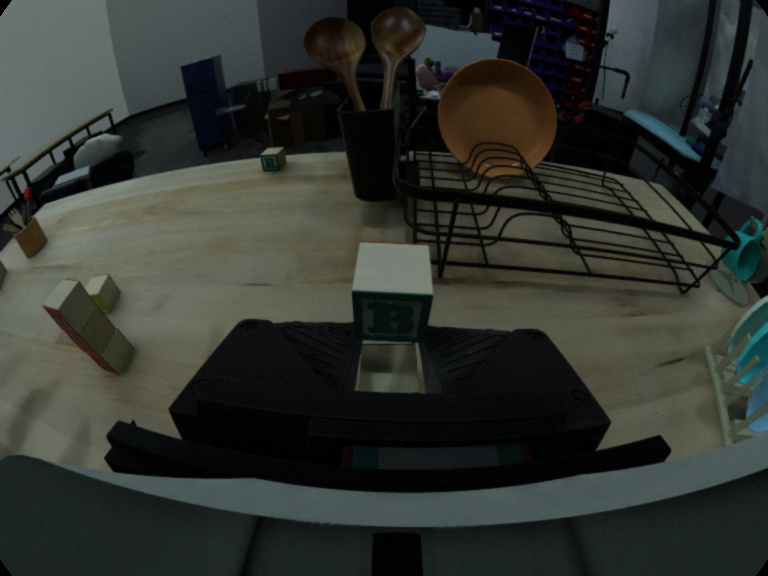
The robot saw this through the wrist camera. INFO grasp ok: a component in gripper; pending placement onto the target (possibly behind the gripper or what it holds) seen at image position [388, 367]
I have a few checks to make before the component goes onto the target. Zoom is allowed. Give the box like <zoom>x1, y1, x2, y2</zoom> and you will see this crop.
<zoom>280, 250, 470, 440</zoom>
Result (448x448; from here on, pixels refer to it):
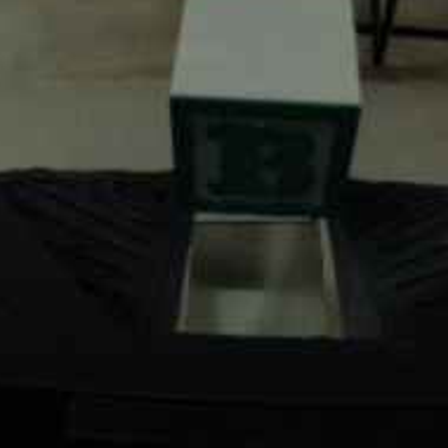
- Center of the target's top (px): (256, 277)
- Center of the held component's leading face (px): (261, 152)
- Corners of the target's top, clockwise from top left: (190, 220), (320, 219), (329, 339), (185, 340)
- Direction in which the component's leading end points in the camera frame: [-0.02, 0.71, 0.71]
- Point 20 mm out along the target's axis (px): (257, 225)
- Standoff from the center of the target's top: 31.0 mm
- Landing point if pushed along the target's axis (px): (258, 241)
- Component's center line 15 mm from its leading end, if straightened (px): (262, 97)

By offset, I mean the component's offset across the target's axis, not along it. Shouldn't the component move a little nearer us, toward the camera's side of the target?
Yes

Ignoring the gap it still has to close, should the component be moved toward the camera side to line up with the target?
Yes

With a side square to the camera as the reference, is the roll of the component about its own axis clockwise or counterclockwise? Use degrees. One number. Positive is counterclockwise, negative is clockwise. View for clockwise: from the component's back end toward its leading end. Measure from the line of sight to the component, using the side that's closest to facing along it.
1

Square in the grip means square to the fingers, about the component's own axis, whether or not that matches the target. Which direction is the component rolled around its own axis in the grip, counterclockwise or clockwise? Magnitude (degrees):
1° clockwise

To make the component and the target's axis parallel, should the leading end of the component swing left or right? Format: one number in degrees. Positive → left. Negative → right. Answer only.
-1

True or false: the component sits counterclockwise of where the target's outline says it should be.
False.

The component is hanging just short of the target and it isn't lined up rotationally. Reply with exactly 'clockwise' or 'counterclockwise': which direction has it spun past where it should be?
clockwise
